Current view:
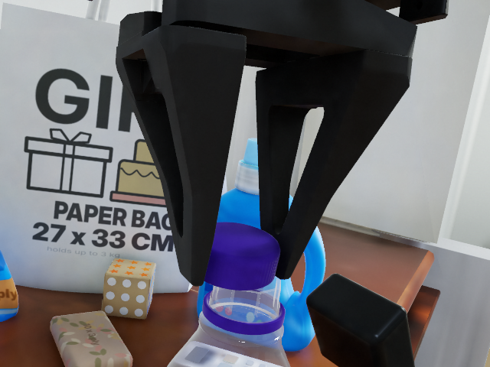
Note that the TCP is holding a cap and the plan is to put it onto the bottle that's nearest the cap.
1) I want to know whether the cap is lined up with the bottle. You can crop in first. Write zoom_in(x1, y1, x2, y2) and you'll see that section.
zoom_in(120, 150, 320, 350)
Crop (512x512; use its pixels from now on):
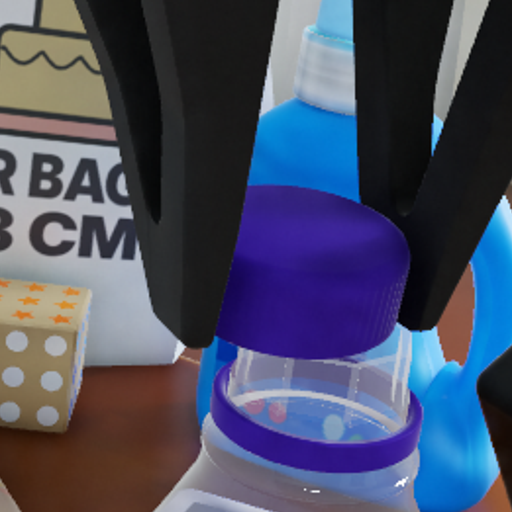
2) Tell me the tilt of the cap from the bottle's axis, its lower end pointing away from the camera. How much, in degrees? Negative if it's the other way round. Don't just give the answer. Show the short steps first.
If it were straight, the cap would be seen about 69° from end-on
It's seen about 62° from end-on
Its top leans 69 - 62 = 7° closer to the camera, so its lower end points farther from the camera
Final answer: +7
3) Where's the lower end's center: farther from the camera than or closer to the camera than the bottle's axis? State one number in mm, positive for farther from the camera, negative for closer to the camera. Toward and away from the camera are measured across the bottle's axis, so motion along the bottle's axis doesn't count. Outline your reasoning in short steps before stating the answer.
Lower end at (287, 302), bottle at (328, 327)
Gap along the axis ≈ 3.4 mm
Pushed straight on, it lands at (283, 325)
Its miss has a component of 5.1 px closer to the camera
Scale that way ≈ 2.8 px/mm
Offset = 5.1 / 2.8 = 1.8 mm
Final answer: -1.8
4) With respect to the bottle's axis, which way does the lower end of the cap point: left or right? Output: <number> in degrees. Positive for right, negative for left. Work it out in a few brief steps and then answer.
Lower end at (287, 302)
10 mm back along its center line: (298, 235)
If it were straight, that would be at (297, 232)
The difference has a component of 1.3 px right
At about 7.57 px/mm, that's 1.3 / 7.57 = 0.2 mm
Its top leans asin(0.2 / 10) = 1° that way, so its lower end points left
Final answer: -1
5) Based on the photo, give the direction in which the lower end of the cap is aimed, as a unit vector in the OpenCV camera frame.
[-0.16, 0.94, 0.30]
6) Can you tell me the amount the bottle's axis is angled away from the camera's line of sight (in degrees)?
68°
